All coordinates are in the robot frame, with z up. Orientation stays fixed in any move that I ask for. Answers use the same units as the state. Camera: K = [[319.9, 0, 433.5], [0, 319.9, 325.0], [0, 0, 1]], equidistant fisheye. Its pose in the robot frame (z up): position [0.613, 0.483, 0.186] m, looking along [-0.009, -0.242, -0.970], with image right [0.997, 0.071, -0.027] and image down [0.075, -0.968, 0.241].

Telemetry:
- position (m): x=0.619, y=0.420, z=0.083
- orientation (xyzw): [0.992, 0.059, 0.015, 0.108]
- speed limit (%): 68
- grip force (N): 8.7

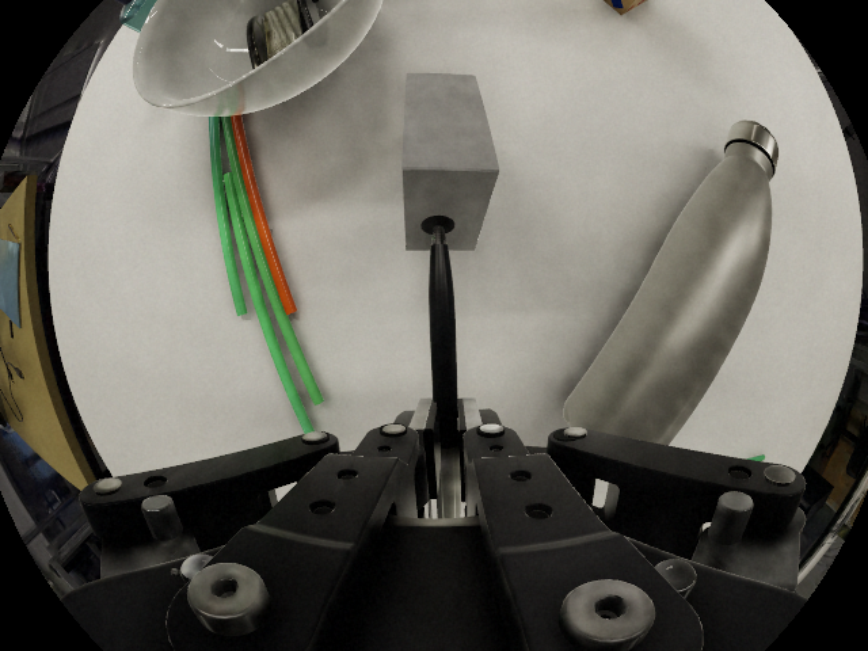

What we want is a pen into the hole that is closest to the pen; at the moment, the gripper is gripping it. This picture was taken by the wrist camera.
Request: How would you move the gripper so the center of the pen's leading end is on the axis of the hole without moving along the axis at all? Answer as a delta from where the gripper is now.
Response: x=0.000, y=-0.002, z=-0.003
